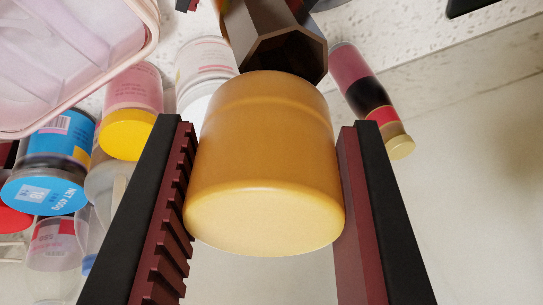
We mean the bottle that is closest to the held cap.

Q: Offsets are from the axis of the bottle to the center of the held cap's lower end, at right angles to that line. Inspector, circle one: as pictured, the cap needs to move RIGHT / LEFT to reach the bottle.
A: Right
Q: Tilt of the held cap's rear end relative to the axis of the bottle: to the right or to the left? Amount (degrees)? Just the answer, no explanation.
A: Left, 15°
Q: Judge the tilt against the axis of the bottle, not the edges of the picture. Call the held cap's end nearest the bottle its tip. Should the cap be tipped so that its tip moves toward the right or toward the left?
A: Its tip should move toward the left.
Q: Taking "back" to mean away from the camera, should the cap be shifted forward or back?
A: forward
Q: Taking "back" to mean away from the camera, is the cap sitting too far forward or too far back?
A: too far back
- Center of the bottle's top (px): (285, 70)
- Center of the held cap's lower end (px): (268, 119)
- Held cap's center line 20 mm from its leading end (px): (265, 181)
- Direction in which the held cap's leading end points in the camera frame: [0.02, -0.78, 0.62]
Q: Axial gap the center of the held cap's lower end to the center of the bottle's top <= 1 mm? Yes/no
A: No
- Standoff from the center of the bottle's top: 0.015 m
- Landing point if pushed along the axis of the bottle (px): (256, 85)
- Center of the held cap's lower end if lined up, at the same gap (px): (300, 104)
